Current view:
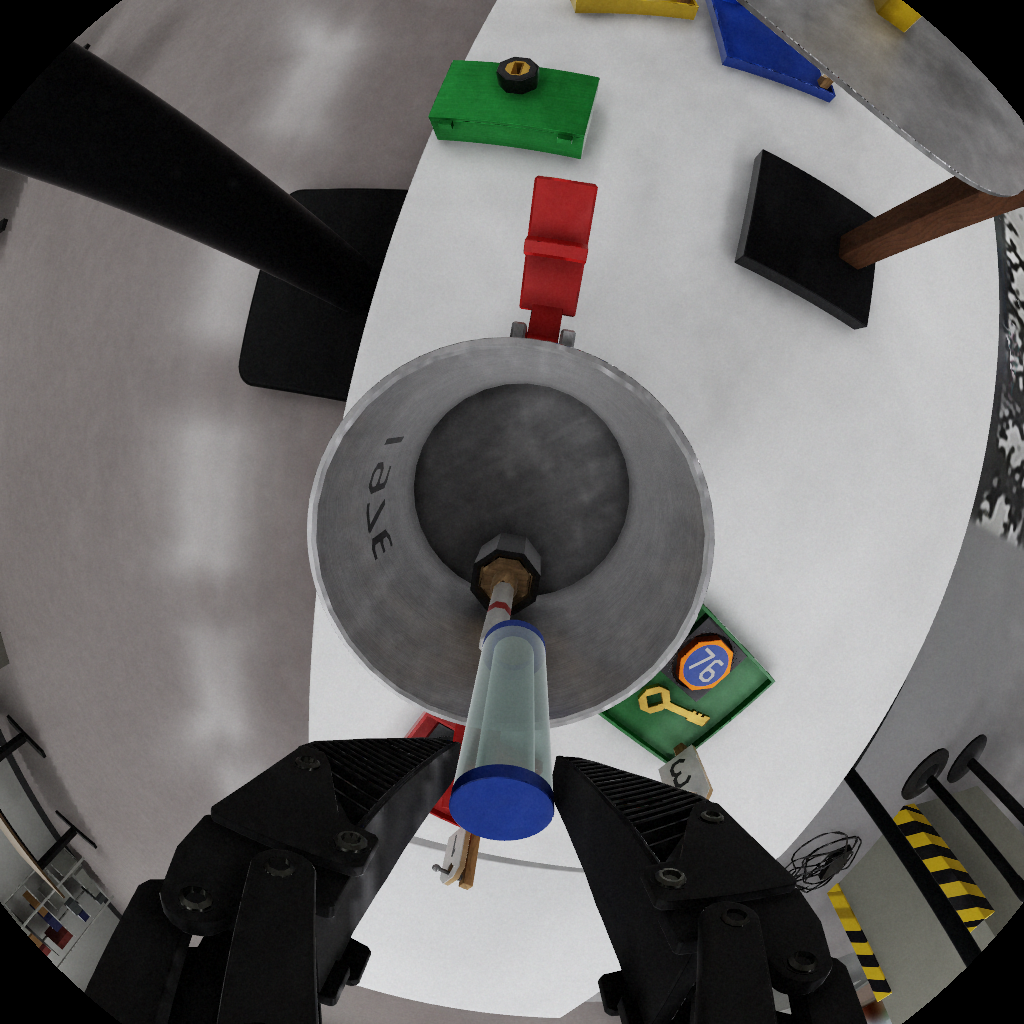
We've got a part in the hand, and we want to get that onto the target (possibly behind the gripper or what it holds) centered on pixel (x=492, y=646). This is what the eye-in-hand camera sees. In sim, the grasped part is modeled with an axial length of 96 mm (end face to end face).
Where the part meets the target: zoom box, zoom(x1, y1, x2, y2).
zoom(460, 620, 590, 750)
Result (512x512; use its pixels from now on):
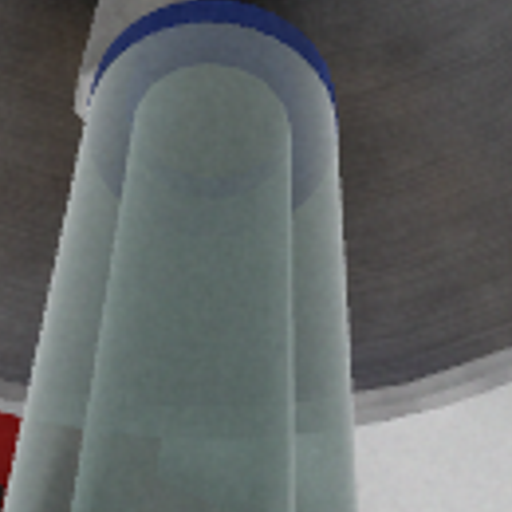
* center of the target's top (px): (127, 103)
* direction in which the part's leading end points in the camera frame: [0.04, -0.19, 0.98]

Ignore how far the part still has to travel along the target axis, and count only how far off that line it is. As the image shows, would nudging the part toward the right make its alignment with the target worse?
Yes
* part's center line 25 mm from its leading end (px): (204, 223)

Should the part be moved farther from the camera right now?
Yes

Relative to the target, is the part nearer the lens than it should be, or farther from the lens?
Nearer
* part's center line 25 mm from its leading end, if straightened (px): (199, 225)
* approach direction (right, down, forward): [0.06, -0.20, 0.98]
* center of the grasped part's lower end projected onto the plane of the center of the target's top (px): (213, 102)

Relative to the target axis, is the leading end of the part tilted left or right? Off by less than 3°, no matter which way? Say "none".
none

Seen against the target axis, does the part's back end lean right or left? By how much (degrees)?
right, 1°
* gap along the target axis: 1.2 mm
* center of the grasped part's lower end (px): (213, 107)
